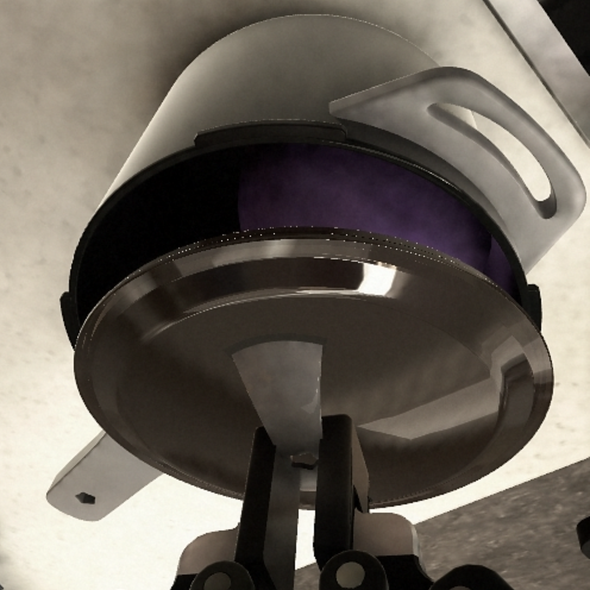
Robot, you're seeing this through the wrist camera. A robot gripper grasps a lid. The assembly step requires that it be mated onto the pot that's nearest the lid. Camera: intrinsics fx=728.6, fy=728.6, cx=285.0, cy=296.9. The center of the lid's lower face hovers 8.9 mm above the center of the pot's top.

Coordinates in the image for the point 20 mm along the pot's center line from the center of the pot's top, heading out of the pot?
(287, 401)
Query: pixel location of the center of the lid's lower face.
(309, 388)
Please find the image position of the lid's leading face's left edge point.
(87, 370)
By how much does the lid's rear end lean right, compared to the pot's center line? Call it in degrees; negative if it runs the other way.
+2.2
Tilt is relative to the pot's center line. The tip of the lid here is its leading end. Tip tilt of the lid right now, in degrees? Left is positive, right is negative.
+2.2°
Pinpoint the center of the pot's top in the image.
(295, 340)
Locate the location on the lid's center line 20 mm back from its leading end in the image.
(306, 461)
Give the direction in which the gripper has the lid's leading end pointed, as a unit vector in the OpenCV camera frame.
[0.06, -0.74, 0.67]
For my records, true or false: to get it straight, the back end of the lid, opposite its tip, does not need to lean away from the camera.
True
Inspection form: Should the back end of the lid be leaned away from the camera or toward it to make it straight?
The back end should be leaned 7.2° toward the camera.
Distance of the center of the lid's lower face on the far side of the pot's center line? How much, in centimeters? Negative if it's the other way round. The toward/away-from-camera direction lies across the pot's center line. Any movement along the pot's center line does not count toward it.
+0.7
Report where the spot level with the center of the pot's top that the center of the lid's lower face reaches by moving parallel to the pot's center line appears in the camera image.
(312, 362)
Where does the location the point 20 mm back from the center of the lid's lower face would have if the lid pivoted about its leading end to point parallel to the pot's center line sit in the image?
(303, 454)
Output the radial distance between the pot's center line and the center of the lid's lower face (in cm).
0.8 cm
